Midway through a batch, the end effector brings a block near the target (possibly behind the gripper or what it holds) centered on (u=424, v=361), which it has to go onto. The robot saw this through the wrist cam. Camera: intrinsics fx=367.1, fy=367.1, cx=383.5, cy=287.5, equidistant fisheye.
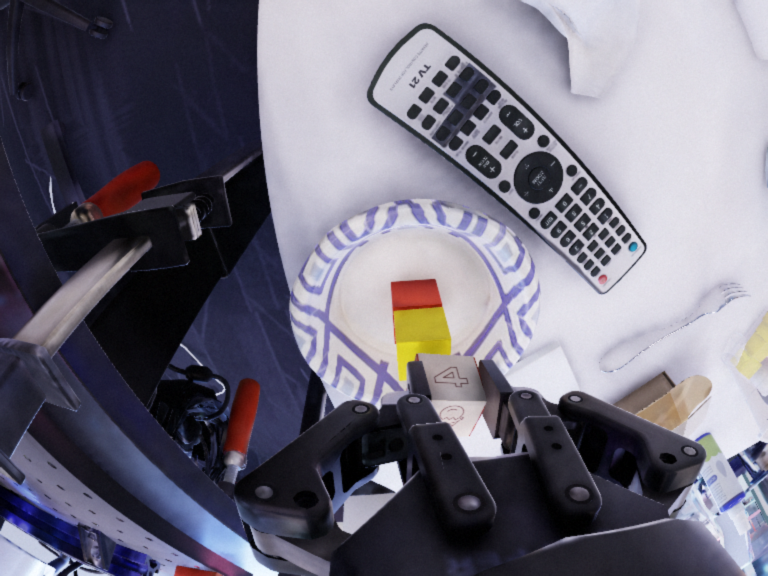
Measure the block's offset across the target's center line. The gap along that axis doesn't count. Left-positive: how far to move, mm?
6 mm

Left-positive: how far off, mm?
-6 mm

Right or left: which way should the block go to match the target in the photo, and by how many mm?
Left, 6 mm

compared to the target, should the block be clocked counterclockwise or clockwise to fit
counterclockwise

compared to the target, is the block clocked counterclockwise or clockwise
clockwise

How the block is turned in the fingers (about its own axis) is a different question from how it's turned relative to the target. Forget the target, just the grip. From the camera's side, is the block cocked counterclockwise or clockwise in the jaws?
clockwise

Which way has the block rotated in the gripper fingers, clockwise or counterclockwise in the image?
Clockwise

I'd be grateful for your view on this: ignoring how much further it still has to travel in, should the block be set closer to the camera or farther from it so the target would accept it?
farther
